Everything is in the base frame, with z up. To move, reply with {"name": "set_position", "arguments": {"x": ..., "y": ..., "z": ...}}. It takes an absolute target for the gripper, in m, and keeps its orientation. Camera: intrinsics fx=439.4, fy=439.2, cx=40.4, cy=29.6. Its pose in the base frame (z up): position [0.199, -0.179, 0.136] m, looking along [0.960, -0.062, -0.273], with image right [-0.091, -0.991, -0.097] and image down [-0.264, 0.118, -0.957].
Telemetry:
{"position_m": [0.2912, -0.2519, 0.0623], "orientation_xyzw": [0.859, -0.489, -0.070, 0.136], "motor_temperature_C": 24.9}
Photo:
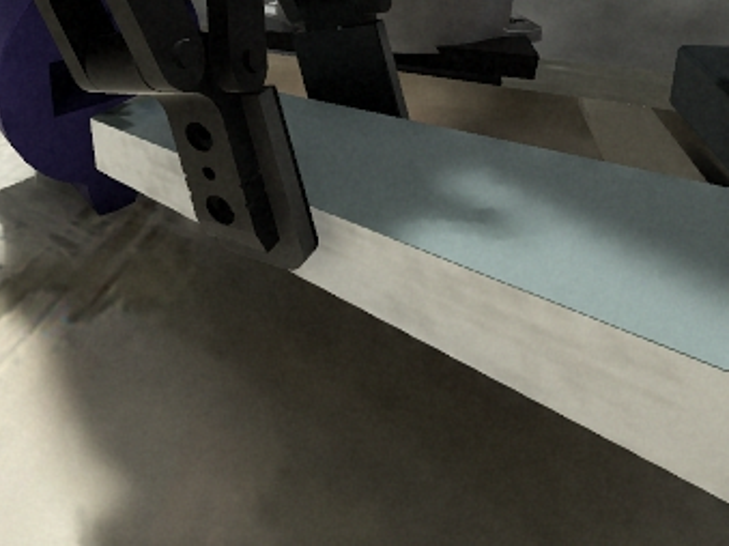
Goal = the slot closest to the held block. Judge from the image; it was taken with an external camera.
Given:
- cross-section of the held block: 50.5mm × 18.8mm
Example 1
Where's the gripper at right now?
[0.2912, -0.2519, 0.0623]
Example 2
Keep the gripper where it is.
{"name": "set_position", "arguments": {"x": 0.2912, "y": -0.2519, "z": 0.0623}}
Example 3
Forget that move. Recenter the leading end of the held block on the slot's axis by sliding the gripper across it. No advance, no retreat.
{"name": "set_position", "arguments": {"x": 0.2920, "y": -0.2541, "z": 0.0702}}
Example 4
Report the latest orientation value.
[0.859, -0.489, -0.070, 0.136]
